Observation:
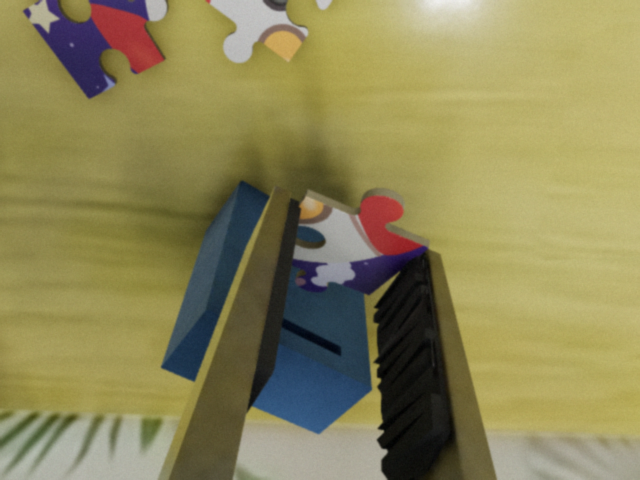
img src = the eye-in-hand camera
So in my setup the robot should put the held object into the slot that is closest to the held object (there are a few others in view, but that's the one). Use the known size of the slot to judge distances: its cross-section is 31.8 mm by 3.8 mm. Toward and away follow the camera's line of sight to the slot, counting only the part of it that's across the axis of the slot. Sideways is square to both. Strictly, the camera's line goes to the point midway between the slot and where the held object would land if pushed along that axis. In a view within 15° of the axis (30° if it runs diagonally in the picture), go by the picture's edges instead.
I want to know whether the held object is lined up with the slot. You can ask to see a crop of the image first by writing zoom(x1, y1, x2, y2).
zoom(160, 80, 470, 390)
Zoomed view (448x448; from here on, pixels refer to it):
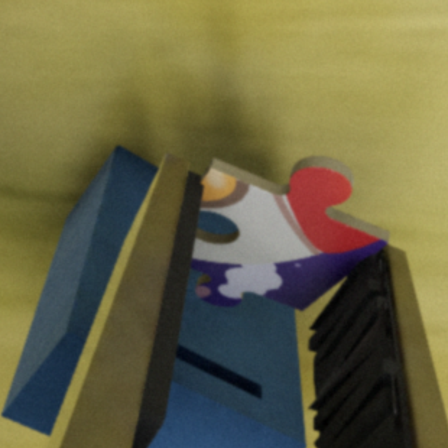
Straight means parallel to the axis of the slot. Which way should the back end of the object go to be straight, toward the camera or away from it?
Away from the camera, by 26°.
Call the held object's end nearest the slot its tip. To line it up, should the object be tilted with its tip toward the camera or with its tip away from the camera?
Tilt it 26° with its tip toward the camera.
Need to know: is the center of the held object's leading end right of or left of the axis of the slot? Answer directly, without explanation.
Left
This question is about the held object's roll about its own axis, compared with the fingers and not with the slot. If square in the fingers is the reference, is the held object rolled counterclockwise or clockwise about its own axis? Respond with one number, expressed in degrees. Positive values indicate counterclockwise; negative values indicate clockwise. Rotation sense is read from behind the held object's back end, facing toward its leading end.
0
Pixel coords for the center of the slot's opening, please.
(198, 361)
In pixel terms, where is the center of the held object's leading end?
(211, 299)
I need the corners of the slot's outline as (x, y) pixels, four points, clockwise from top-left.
(131, 321), (261, 385), (261, 399), (129, 334)
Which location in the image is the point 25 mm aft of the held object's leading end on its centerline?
(262, 245)
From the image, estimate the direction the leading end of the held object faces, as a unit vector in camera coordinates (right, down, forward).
[-0.36, 0.44, 0.82]
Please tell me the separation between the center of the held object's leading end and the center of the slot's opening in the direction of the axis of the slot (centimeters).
1.28
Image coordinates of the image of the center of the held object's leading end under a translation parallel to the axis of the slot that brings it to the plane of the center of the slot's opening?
(176, 337)
